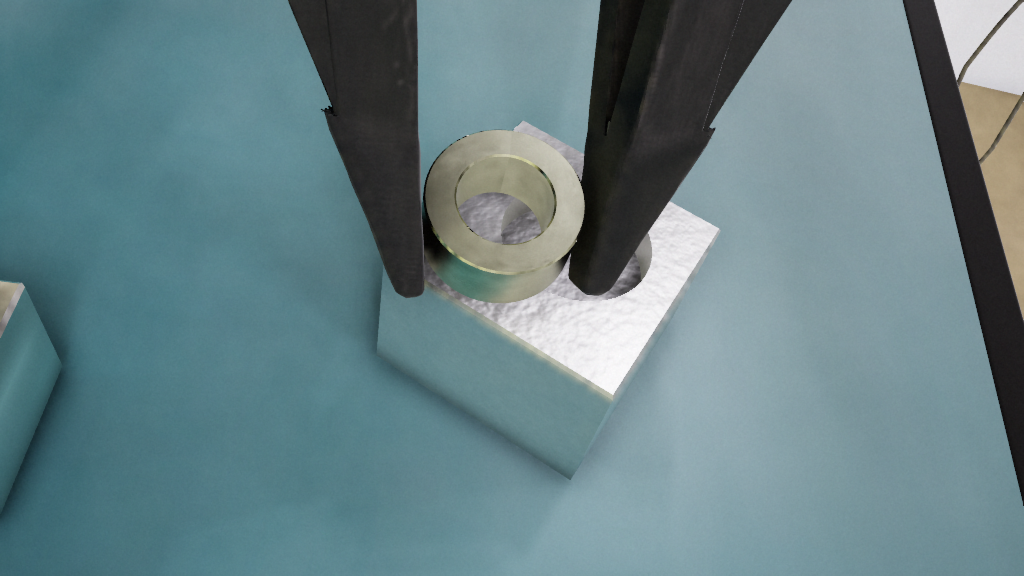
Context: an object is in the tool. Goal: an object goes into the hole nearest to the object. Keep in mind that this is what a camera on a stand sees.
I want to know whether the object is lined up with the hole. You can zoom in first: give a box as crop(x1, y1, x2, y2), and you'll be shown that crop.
crop(220, 0, 790, 570)
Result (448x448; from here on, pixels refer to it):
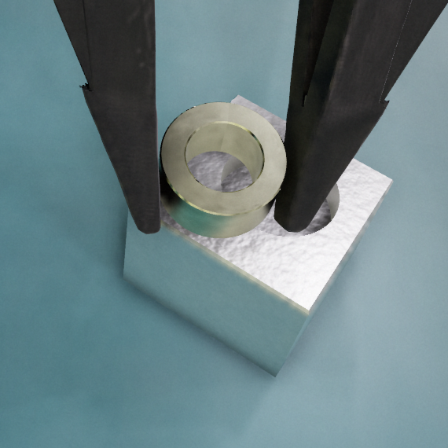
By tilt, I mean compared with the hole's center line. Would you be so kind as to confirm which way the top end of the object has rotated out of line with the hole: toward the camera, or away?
Toward
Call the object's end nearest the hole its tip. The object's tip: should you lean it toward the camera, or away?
toward
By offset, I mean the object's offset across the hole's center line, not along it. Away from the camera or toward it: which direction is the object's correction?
Away from the camera.
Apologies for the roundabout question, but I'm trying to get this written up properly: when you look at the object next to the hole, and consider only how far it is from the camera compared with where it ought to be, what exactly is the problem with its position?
It's too close to the camera
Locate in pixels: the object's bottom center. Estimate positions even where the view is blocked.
[216, 183]
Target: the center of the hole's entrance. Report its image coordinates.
[280, 187]
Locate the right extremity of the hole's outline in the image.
[339, 204]
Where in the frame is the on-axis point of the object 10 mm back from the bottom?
[223, 160]
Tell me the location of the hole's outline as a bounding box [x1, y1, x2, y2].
[220, 142, 339, 236]
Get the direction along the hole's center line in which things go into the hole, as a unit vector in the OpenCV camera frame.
[-0.17, 0.59, 0.79]
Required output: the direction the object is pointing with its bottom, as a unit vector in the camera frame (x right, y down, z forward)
[-0.14, 0.39, 0.91]
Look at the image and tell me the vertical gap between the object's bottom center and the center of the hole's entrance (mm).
5.7 mm
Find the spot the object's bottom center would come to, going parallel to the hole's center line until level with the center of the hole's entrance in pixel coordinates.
[212, 200]
